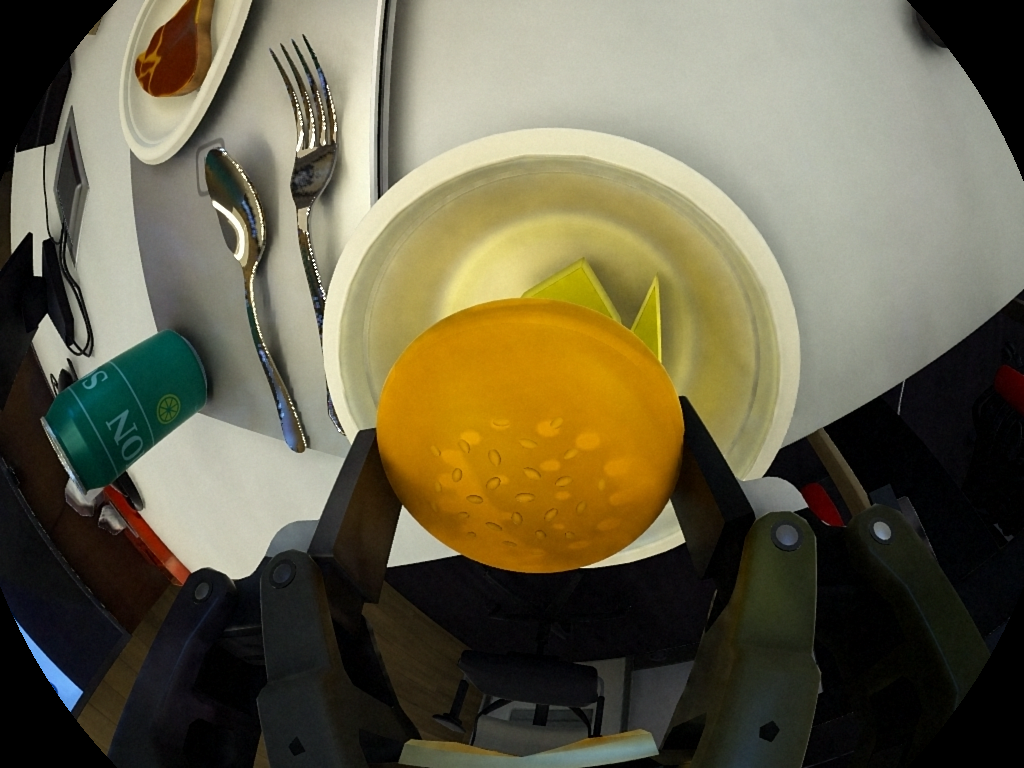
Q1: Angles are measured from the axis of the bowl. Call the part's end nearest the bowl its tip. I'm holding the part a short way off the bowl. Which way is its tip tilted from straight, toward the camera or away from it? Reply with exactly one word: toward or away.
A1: away
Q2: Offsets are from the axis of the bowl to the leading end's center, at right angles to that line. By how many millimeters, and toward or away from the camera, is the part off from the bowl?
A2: 7 mm toward the camera.
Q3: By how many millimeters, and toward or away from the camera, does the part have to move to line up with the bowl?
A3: 7 mm away from the camera.
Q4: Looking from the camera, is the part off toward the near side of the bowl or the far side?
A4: Near side
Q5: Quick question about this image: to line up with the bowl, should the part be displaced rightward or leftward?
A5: It should be displaced rightward.
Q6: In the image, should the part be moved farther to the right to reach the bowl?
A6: Yes
